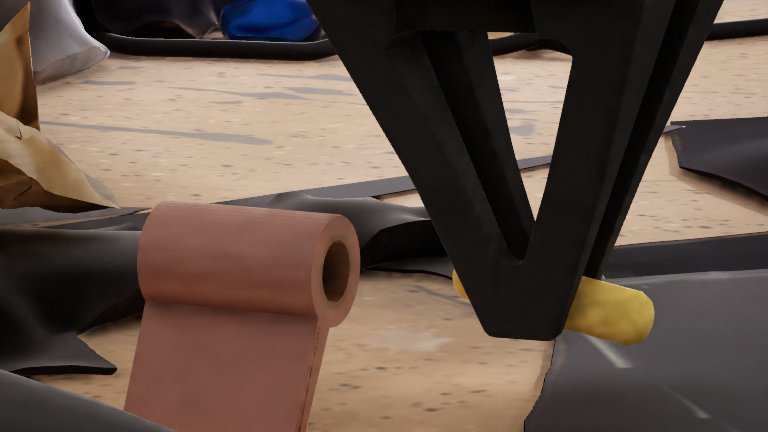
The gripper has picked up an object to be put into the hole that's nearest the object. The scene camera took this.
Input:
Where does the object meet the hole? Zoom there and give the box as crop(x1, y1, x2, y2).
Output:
crop(250, 0, 640, 390)
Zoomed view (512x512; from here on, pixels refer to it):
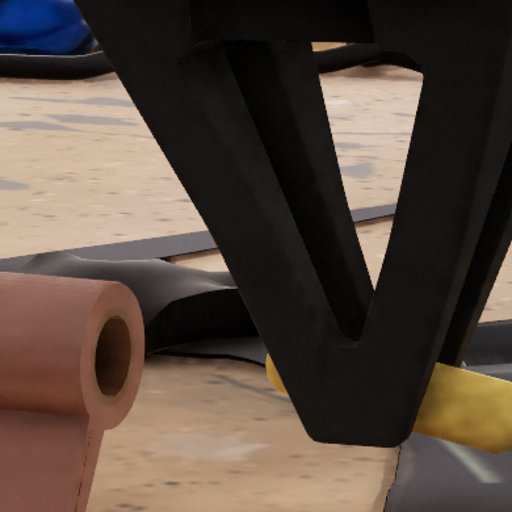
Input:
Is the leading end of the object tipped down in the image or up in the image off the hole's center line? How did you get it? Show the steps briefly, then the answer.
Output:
Leading end at (272, 356)
30 mm back along its center line: (464, 407)
If it were straight, that would be at (467, 373)
The difference has a component of 33.6 px down in the image
At about 7.06 px/mm, that's 33.6 / 7.06 = 4.8 mm
Its tail end leans asin(4.8 / 30) = 9° that way, so its leading end points up in the image
=> Up
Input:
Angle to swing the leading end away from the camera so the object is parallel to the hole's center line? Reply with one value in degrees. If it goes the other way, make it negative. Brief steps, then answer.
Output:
If it were straight, the object would be seen about 67° from end-on
It's seen about 70° from end-on
Its tail end leans 70 - 67 = 3° away from the camera, so its leading end points toward the camera
=> +3
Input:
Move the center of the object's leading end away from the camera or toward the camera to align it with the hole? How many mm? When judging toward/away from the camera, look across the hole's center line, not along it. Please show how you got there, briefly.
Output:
Leading end at (272, 356), hole at (113, 356)
Gap along the axis ≈ 24.6 mm
Pushed straight in, it lands at (119, 342)
Its miss has a component of 5.3 px away from the camera
Scale that way ≈ 2.91 px/mm
Offset = 5.3 / 2.91 = 1.8 mm
=> Toward, 1.8 mm
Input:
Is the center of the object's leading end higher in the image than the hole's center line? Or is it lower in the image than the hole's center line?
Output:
Higher
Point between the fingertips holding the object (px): (372, 434)
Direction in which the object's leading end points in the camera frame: [-0.90, -0.24, 0.38]
